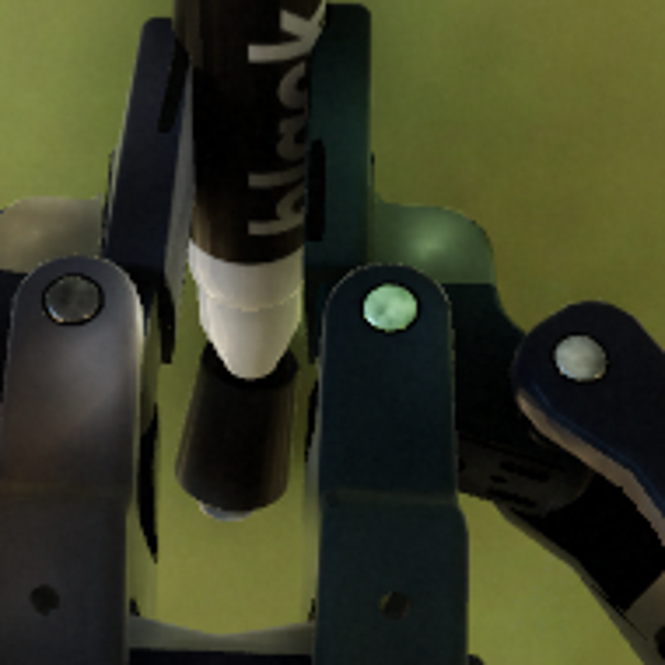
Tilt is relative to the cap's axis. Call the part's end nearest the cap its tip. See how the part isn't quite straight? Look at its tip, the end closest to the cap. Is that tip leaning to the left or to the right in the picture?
Right
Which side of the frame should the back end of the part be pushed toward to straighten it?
Right
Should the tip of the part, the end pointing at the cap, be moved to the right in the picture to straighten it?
No
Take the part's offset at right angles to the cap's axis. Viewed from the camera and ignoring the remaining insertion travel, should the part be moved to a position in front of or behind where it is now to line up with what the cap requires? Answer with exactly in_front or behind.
behind
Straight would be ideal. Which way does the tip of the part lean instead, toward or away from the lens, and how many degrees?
Away from the lens, 14°
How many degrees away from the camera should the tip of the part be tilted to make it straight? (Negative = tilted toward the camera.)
-14°
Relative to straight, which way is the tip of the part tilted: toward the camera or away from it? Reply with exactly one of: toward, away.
away
